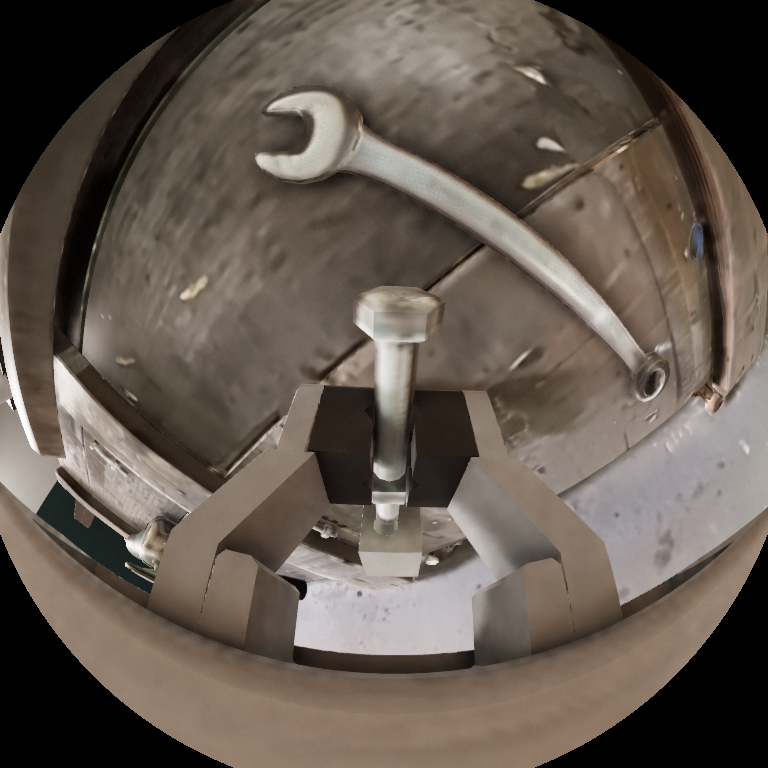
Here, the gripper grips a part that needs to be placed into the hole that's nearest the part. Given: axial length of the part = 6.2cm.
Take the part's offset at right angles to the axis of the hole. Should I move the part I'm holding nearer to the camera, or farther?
I should move it nearer.

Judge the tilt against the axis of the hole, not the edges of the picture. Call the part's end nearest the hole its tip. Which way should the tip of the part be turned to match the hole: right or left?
Right
